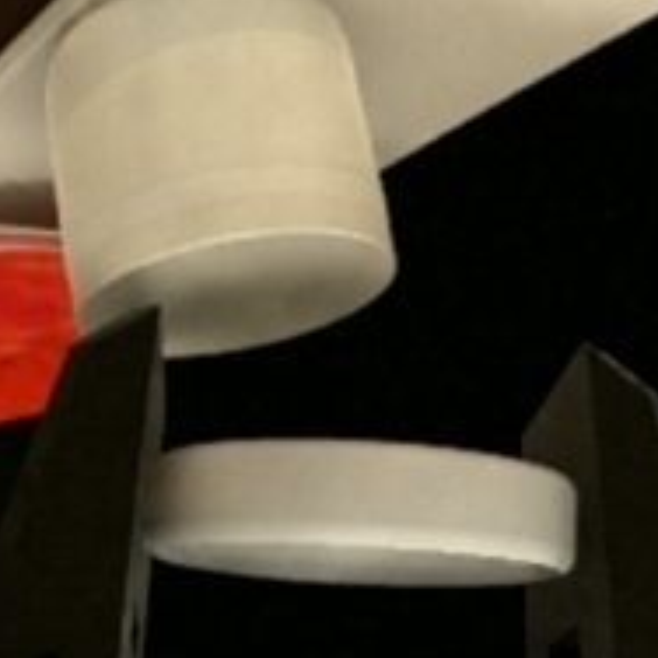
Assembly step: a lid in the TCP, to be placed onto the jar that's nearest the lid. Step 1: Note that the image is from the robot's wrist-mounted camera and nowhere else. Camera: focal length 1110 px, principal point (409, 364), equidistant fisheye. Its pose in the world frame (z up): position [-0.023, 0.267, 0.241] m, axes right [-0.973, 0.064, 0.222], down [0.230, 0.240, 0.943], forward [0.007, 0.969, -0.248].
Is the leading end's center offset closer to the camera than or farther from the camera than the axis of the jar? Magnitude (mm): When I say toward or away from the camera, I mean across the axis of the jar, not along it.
Closer, 11.2 mm

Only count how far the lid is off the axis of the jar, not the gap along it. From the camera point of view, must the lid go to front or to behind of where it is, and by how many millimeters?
To behind, 11.2 mm

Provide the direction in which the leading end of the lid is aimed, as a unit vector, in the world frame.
[-0.26, 0.04, -0.97]

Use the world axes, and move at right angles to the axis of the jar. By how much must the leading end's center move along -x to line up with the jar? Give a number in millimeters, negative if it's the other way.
-10.4

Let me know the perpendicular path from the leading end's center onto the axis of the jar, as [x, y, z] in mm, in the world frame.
[10.4, 10.0, 0.0]

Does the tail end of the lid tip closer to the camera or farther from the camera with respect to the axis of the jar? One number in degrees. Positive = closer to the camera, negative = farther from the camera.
0

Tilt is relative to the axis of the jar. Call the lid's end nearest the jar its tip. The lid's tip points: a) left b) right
b

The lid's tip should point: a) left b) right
a

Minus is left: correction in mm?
-9.2 mm

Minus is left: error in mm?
9.2 mm
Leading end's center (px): (359, 484)
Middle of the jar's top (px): (237, 301)
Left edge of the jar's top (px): (79, 335)
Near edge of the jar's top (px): (219, 241)
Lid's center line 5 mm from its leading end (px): (357, 531)
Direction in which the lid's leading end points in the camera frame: [0.04, -0.96, 0.27]
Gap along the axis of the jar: 26.4 mm
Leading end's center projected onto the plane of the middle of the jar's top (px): (309, 253)
